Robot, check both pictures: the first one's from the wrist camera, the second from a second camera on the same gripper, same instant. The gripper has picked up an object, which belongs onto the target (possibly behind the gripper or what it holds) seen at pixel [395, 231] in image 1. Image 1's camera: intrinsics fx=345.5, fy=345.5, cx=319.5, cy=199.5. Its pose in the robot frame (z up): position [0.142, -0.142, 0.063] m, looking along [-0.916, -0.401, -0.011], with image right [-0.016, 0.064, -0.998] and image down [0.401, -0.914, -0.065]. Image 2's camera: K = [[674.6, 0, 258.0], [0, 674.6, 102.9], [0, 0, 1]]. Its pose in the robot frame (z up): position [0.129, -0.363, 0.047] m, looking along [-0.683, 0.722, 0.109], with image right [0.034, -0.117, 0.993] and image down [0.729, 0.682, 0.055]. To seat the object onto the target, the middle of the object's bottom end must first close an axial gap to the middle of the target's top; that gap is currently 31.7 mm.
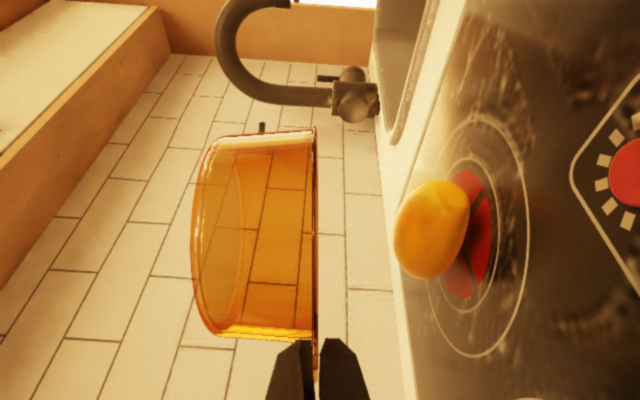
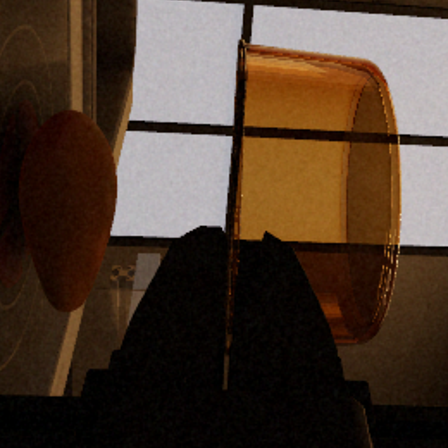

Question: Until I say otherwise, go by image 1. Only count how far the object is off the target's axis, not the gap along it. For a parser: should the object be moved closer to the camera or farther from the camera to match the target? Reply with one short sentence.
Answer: It should be moved closer to the camera.
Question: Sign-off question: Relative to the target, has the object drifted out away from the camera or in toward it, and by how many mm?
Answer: Out away from the camera, 2.0 mm
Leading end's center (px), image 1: (316, 233)
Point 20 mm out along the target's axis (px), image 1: (346, 227)
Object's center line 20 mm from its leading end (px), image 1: (267, 233)
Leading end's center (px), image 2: (231, 192)
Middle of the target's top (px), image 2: (115, 196)
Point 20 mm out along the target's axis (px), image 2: (188, 199)
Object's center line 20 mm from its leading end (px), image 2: (303, 195)
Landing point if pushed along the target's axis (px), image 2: (115, 187)
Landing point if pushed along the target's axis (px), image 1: (394, 238)
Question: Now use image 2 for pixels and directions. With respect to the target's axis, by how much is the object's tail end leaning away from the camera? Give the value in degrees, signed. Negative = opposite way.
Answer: -4
